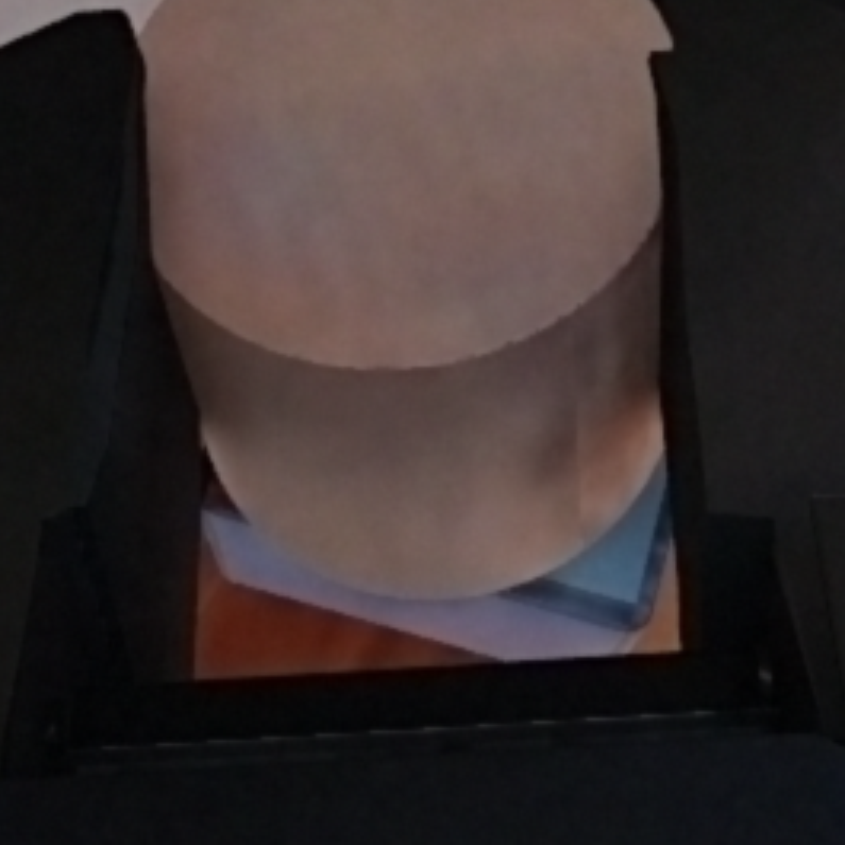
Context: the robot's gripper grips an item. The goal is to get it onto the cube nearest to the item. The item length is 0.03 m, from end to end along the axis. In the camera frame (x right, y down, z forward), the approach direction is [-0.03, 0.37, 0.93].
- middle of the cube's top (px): (478, 341)
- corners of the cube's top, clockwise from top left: (320, 73), (759, 191), (651, 635), (180, 501)
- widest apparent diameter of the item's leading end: 478 px
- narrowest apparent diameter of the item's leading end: 428 px
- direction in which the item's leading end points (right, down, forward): [0.06, 0.56, 0.83]
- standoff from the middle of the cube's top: 6.5 mm
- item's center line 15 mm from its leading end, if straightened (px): (442, 304)
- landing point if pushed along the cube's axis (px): (435, 399)
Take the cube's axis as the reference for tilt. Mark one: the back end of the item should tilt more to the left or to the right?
right
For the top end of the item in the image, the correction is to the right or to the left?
right
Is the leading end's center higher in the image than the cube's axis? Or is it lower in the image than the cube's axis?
lower
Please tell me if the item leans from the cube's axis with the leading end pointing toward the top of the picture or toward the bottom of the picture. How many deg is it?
down, 12 deg
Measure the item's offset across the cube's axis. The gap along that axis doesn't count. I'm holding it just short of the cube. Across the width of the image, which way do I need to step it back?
To the right.
